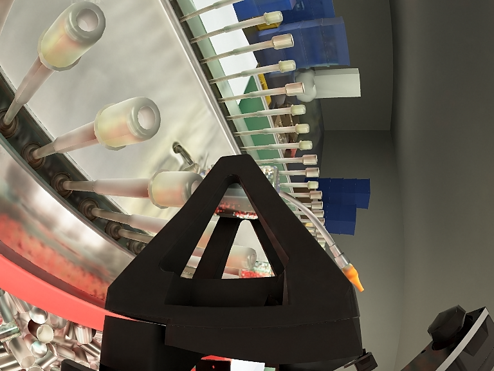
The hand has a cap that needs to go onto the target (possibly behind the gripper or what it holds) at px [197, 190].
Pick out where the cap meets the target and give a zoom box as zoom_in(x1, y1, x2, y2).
zoom_in(150, 100, 300, 250)
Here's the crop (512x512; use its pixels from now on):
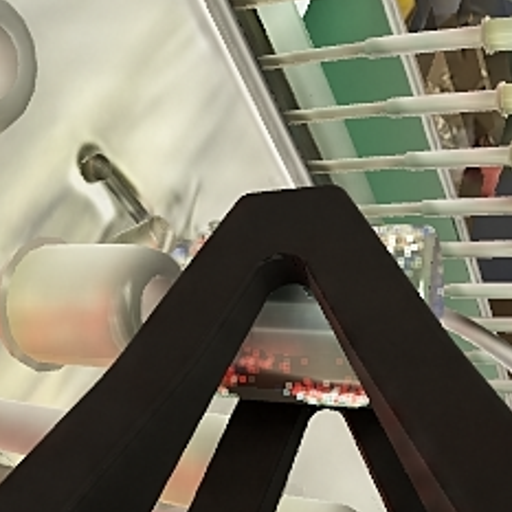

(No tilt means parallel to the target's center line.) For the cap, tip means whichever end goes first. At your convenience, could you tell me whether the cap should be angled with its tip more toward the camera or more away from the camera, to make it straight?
Away

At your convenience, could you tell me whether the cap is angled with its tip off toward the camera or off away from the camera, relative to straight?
Toward

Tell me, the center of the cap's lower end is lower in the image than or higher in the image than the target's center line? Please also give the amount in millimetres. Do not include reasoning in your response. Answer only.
Higher, 0.4 mm

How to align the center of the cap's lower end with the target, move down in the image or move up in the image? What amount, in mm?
Down, 0.4 mm

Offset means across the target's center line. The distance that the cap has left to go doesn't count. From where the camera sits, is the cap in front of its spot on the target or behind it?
in front

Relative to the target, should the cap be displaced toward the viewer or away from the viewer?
Away from the viewer

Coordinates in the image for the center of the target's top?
(163, 308)

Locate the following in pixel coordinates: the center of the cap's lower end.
(213, 308)

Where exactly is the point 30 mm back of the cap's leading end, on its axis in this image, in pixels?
(419, 317)

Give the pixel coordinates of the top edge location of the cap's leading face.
(217, 221)

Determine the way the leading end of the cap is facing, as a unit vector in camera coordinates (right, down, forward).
[-0.98, -0.04, 0.20]

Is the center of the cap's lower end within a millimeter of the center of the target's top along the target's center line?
No

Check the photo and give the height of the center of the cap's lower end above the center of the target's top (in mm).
13.3 mm

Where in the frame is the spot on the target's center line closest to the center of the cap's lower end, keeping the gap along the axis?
(232, 311)
